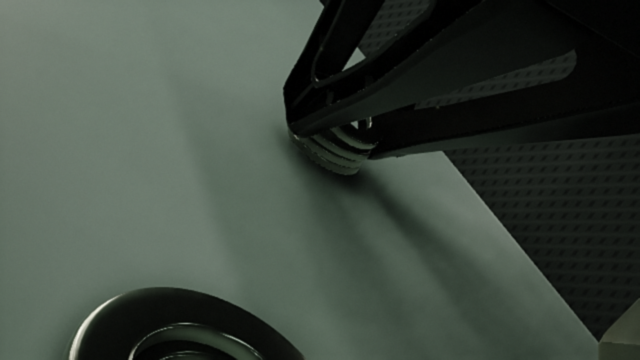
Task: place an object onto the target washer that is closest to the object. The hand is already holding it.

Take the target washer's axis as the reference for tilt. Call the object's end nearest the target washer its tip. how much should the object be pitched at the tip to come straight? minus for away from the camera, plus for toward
+16°

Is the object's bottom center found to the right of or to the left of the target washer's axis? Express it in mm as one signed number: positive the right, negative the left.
0.4

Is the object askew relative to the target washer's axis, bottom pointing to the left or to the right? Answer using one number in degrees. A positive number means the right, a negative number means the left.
-12

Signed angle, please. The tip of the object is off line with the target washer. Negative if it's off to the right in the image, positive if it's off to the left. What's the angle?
12°

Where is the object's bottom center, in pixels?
(348, 114)

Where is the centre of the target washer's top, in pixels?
(337, 128)

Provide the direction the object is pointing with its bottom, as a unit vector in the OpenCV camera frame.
[-0.60, 0.51, 0.61]

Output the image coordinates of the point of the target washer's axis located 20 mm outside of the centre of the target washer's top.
(383, 58)

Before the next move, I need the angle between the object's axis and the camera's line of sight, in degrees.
57°

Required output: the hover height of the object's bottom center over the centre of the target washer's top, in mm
4.7 mm

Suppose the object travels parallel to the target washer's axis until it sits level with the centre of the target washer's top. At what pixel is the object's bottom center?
(338, 130)
